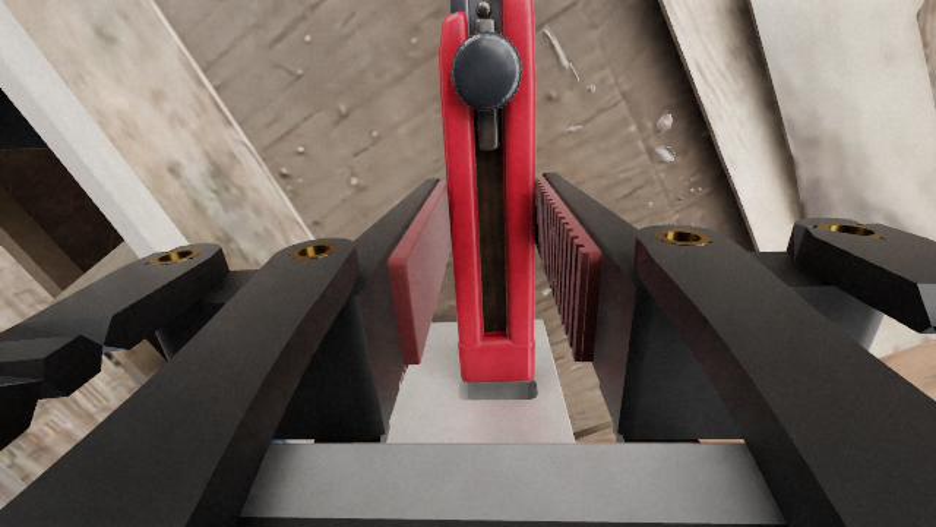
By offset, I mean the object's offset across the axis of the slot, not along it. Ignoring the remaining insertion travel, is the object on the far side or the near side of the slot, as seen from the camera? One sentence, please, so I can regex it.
It is on the far side.

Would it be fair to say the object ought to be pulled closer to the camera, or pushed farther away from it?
pulled

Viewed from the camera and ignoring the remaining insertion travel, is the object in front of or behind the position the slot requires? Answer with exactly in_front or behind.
behind
